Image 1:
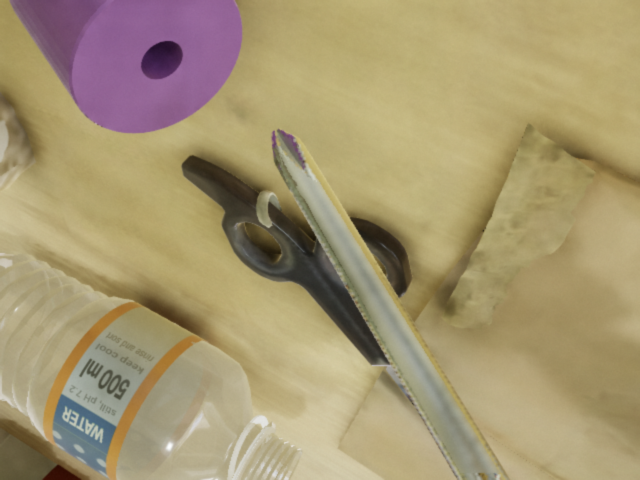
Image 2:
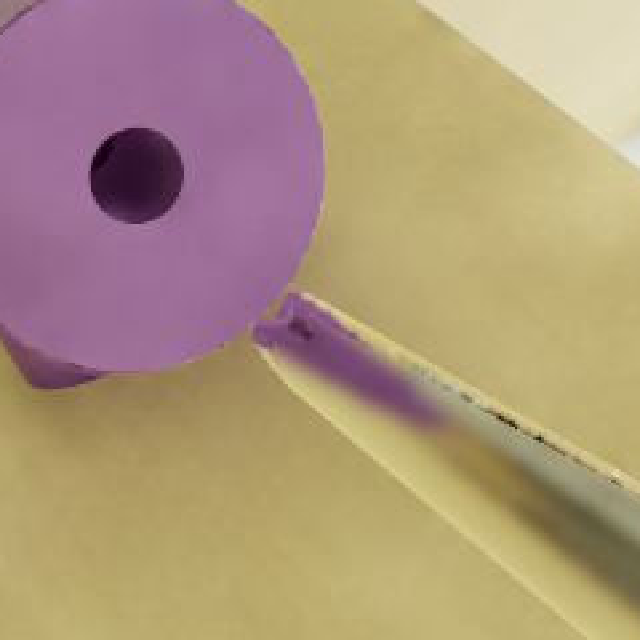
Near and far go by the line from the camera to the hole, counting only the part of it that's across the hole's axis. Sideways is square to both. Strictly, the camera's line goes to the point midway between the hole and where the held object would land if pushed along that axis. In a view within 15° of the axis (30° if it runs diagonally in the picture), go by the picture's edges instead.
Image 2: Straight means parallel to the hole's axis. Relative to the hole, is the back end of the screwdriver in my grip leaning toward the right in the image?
No
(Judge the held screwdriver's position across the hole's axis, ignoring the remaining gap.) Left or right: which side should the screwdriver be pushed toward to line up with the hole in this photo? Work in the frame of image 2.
left
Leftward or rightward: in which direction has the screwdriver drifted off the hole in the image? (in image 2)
Rightward
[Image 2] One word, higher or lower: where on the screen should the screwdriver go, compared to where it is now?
higher
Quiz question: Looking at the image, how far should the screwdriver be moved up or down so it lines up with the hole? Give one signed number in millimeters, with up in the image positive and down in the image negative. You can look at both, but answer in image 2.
+7.4 mm
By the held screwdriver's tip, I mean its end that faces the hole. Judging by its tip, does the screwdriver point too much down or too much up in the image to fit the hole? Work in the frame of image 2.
down
